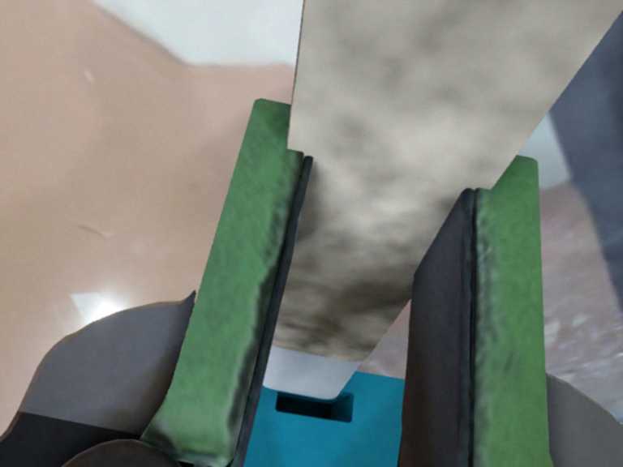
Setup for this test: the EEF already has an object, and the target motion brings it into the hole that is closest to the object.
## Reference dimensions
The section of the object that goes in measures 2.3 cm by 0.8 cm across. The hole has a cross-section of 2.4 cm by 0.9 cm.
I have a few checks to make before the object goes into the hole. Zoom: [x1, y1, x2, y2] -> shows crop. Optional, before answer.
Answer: [150, 220, 370, 440]
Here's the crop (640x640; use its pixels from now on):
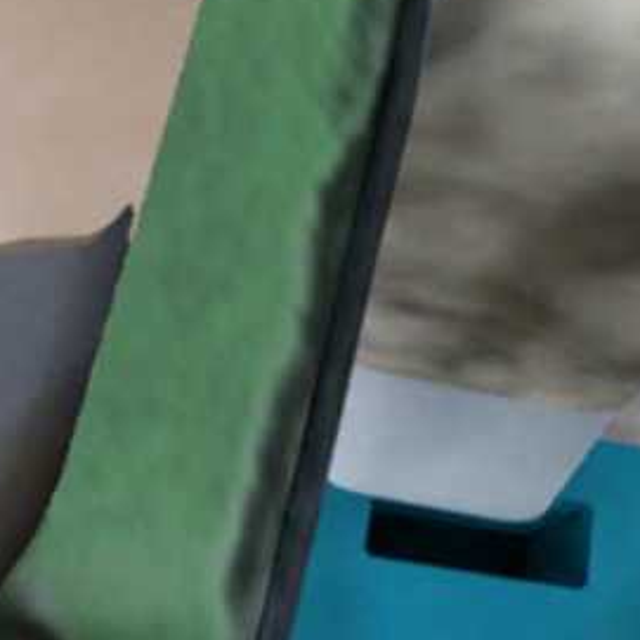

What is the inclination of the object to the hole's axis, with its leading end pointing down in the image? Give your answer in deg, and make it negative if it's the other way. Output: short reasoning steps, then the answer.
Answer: Leading end at (433, 468)
50 mm back along its center line: (500, 297)
If it were straight, that would be at (535, 369)
The difference has a component of 71.4 px up in the image
At about 13.33 px/mm, that's 71.4 / 13.33 = 5.4 mm
Its tail end leans asin(5.4 / 50) = 6° that way, so its leading end points down in the image
Answer: 6

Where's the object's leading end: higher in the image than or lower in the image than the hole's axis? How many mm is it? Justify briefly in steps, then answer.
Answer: Leading end at (433, 468), hole at (481, 528)
Gap along the axis ≈ 3.6 mm
Pushed straight in, it lands at (428, 473)
Its miss has a component of 53.8 px up in the image
Scale that way ≈ 9.76 px/mm
Offset = 53.8 / 9.76 = 5.5 mm
Answer: 5.5 mm higher

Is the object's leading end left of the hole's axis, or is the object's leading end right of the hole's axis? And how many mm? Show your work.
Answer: Leading end at (433, 468), hole at (481, 528)
Gap along the axis ≈ 3.6 mm
Pushed straight in, it lands at (428, 473)
Its miss has a component of 52.7 px left
Scale that way ≈ 9.26 px/mm
Offset = 52.7 / 9.26 = 5.7 mm
Answer: 5.7 mm left

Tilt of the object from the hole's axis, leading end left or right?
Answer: right

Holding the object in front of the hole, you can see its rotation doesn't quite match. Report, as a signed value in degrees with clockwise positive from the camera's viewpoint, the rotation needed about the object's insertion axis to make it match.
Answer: -2 degrees

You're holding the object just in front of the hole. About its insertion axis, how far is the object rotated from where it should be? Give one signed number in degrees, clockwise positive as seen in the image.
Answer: +2°
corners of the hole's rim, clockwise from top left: (376, 467), (594, 503), (586, 591), (362, 555)
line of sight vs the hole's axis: 12°
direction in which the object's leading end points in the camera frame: [-0.12, 0.51, 0.85]
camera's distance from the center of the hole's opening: 16.0 cm
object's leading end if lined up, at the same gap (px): (487, 525)
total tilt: 7°
